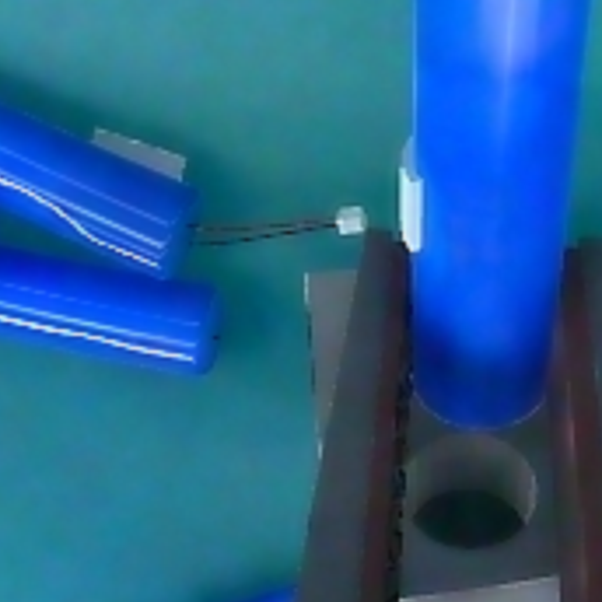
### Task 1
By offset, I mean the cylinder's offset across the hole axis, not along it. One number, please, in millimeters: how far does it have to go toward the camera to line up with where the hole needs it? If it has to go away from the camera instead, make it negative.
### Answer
+9.6 mm
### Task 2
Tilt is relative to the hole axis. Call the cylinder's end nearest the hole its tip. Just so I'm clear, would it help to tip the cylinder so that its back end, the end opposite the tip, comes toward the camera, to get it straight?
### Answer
Yes
